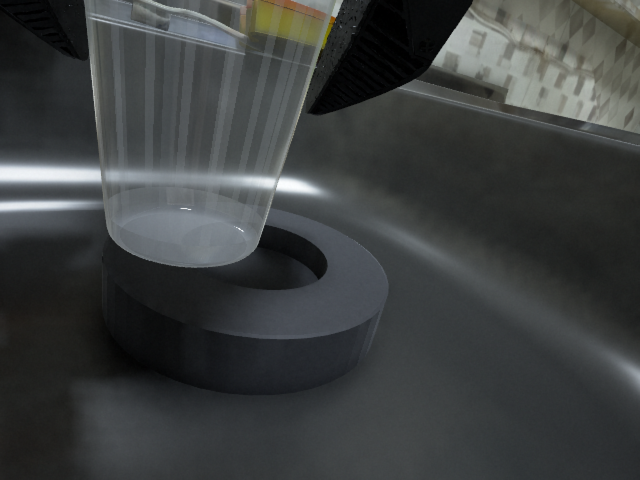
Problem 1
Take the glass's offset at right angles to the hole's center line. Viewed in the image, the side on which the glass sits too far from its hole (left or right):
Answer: Left
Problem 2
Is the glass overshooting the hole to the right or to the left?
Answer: left
